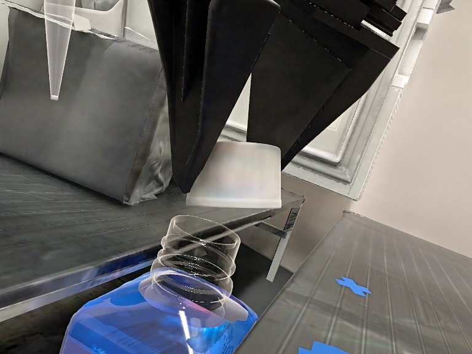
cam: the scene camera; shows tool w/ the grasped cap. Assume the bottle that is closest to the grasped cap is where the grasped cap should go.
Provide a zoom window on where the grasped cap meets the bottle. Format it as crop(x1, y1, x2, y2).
crop(110, 130, 300, 320)
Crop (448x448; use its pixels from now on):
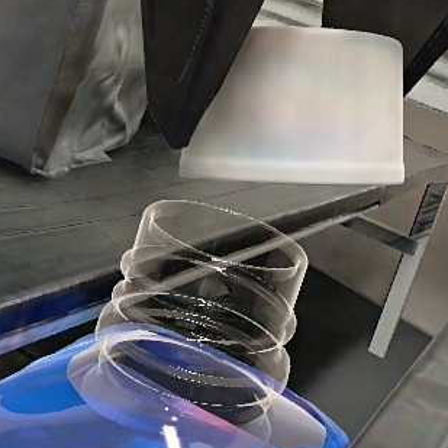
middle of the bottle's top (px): (227, 232)
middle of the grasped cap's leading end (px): (291, 179)
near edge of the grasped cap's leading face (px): (286, 184)
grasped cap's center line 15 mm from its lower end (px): (294, 96)
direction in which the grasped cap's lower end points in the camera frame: [-0.04, 1.00, -0.03]
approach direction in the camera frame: [-0.32, 0.94, 0.14]
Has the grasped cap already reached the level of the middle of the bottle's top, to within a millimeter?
no
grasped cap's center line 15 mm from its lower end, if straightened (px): (318, 101)
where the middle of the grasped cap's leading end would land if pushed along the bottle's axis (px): (264, 255)
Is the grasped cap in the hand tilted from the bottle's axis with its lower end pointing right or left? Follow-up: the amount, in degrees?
17 degrees right
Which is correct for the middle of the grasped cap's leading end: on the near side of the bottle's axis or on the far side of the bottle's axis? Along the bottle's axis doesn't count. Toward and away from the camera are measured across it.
near side
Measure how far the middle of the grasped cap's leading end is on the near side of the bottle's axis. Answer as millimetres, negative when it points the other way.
6.5
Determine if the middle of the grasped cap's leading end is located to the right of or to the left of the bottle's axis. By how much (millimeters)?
8.1 mm right
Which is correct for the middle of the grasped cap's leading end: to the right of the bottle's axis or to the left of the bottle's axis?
right
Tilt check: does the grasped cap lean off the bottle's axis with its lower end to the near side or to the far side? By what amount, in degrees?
10 degrees to the near side
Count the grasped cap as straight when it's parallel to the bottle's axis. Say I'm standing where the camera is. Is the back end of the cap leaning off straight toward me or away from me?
Away
